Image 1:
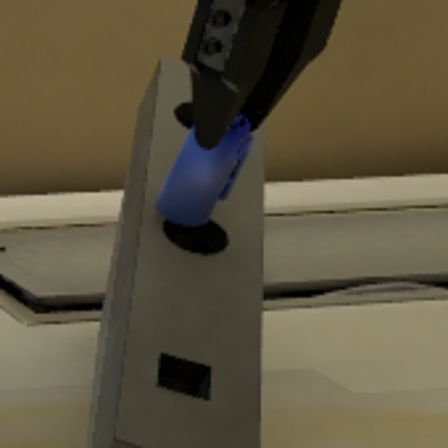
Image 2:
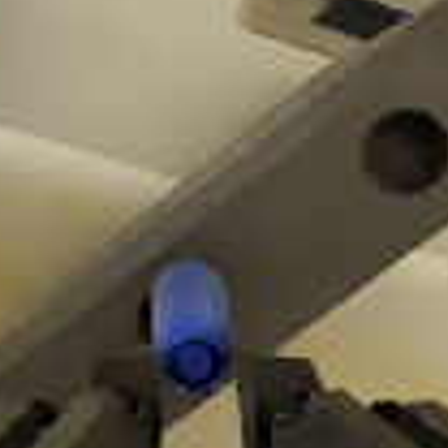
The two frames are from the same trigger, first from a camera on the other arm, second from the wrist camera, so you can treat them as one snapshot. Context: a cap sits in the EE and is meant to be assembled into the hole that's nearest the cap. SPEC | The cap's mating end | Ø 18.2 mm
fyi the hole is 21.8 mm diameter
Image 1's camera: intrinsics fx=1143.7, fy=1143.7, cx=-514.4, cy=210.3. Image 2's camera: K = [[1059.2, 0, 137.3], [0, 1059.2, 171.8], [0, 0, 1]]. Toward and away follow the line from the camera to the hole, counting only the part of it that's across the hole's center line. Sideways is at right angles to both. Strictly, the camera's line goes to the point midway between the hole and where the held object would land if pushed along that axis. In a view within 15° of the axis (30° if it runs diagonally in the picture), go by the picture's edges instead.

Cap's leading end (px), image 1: [182, 210]
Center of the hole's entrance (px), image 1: [195, 233]
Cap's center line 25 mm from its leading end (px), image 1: [207, 159]
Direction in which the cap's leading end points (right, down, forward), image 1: [0.05, 0.73, 0.68]
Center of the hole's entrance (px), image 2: [178, 322]
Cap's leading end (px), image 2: [188, 292]
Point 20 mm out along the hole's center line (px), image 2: [178, 354]
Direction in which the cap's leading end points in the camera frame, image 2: [0.01, -0.24, 0.97]
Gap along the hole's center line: 2.5 mm
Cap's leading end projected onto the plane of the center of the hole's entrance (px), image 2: [188, 289]
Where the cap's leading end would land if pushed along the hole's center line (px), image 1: [179, 215]

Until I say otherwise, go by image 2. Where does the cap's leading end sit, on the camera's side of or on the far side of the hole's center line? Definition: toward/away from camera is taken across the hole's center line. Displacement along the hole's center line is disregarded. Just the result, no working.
Camera's side

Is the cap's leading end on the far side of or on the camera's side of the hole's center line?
Camera's side

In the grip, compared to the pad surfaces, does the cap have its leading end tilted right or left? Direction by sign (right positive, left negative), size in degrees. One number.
0
